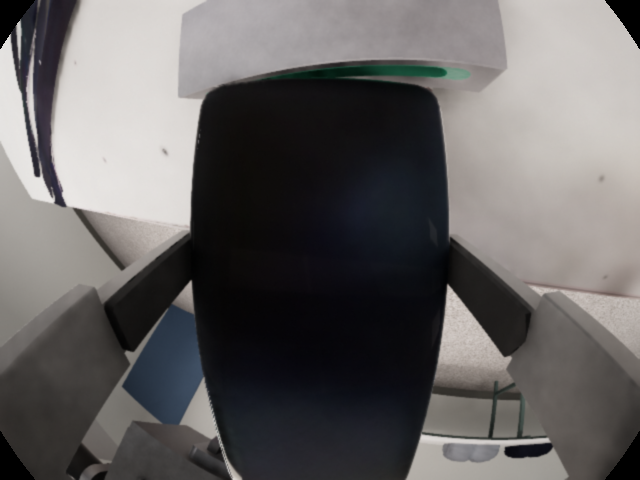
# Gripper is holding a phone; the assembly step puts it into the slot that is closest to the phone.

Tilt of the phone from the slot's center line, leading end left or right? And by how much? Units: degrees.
right, 0.9 deg
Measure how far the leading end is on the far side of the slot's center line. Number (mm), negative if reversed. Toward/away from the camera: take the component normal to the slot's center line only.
0.5
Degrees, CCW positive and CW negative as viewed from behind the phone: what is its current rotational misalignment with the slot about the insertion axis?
-21.7°
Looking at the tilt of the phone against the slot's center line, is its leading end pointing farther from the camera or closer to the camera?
farther
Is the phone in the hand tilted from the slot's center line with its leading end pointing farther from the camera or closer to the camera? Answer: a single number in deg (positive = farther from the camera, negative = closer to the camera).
19.8
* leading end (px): (320, 80)
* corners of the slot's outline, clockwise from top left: (214, 91), (449, 68), (445, 78), (233, 93)
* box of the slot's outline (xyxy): [214, 68, 449, 93]
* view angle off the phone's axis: 56.3 deg
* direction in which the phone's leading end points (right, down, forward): [0.00, -1.00, -0.03]
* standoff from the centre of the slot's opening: 2.1 mm
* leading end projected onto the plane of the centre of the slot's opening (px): (320, 75)
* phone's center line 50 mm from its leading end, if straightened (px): (321, 220)
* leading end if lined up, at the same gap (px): (318, 80)
